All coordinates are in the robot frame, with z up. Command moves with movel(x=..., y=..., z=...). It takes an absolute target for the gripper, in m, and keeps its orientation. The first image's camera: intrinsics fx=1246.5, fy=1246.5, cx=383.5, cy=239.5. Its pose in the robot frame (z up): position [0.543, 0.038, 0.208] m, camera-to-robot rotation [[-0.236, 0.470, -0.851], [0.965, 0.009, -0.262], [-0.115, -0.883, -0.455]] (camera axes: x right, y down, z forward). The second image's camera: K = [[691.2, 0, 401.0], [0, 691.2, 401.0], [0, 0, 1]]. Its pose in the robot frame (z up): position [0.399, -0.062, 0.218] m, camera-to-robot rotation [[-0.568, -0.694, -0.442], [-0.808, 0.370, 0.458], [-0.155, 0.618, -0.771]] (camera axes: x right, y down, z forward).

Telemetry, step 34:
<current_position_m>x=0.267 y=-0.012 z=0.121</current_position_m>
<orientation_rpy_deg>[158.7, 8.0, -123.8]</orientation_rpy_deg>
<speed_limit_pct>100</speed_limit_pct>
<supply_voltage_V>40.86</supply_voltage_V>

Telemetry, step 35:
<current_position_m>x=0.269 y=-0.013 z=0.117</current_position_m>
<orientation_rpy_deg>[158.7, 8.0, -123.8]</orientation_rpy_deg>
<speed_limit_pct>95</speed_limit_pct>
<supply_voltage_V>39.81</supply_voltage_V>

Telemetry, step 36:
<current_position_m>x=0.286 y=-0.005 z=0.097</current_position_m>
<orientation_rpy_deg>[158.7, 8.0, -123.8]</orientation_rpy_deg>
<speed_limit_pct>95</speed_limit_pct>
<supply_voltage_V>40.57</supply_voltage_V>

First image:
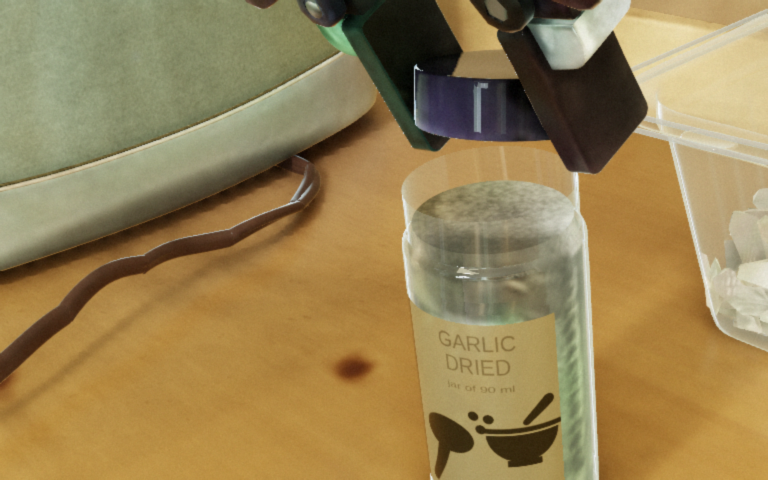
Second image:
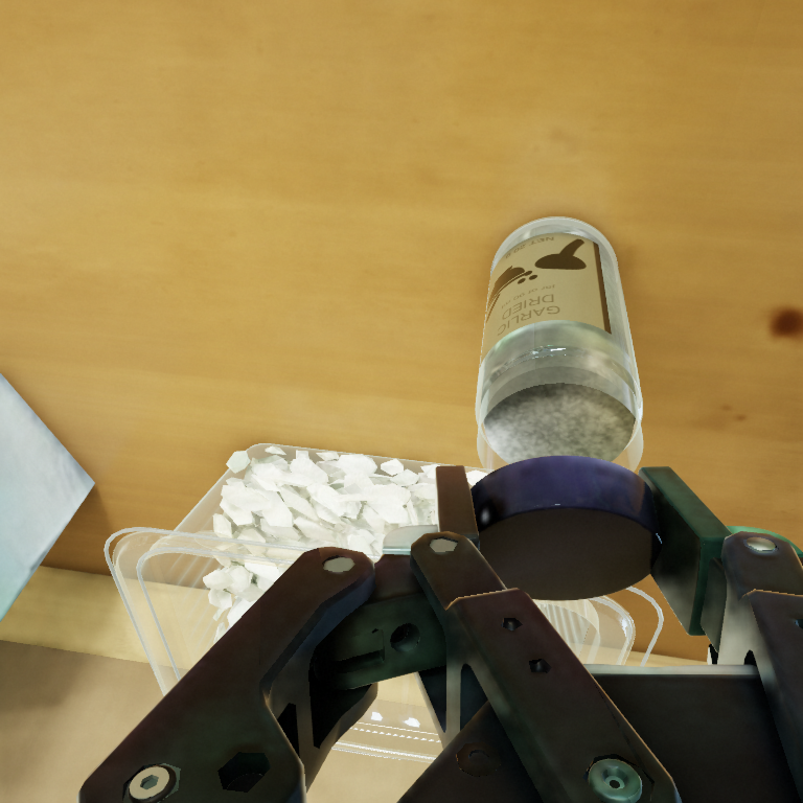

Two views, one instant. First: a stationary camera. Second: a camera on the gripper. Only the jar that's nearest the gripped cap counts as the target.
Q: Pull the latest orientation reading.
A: [158.7, 8.0, -123.8]
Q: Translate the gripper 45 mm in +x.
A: movel(x=0.331, y=-0.005, z=0.097)
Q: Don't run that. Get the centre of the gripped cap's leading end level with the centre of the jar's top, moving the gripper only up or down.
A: movel(x=0.286, y=-0.005, z=0.078)
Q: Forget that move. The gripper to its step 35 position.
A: movel(x=0.269, y=-0.013, z=0.117)
